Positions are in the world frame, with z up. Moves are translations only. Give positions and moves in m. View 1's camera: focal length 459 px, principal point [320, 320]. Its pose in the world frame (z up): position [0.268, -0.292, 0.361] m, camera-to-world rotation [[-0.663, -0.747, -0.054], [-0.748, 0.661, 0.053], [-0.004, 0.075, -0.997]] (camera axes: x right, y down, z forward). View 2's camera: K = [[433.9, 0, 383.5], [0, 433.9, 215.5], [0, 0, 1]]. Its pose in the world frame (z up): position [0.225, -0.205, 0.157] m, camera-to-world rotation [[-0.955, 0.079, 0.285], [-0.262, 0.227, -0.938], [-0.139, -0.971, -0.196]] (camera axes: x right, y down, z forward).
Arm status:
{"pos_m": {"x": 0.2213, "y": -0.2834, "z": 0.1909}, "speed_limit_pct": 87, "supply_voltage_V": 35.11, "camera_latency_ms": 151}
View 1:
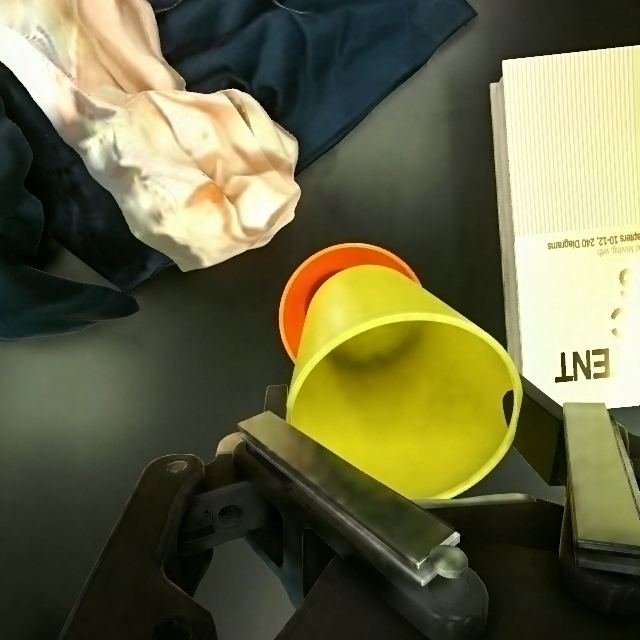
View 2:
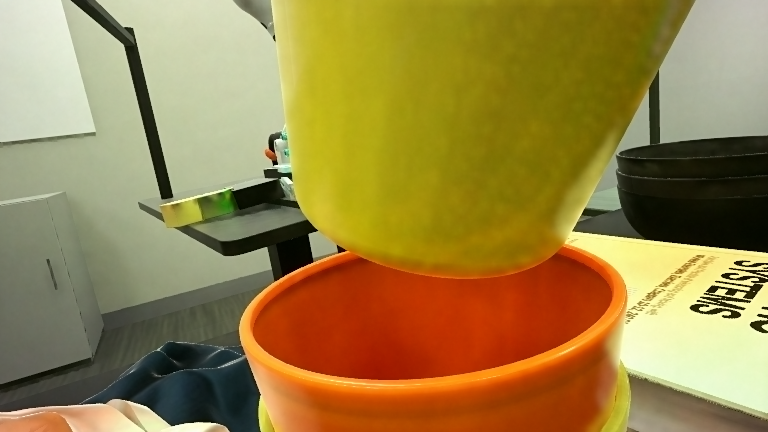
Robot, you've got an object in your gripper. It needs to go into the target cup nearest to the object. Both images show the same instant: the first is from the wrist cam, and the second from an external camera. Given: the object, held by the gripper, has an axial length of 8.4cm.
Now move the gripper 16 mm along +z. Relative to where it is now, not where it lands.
{"x": 0.0000, "y": 0.0000, "z": 0.0160}
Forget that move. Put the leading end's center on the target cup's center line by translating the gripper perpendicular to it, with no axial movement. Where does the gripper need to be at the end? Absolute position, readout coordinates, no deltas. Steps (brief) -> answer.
Now at {"x": 0.2213, "y": -0.2834, "z": 0.1909}
Move by {"x": 0.0017, "y": 0.0041, "z": 0.0000}
x: 0.2213 + 0.0017 = 0.2230
y: -0.2834 + 0.0041 = -0.2793
z: 0.1909 + 0.0000 = 0.1909
Answer: {"x": 0.2230, "y": -0.2793, "z": 0.1909}
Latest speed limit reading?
87%
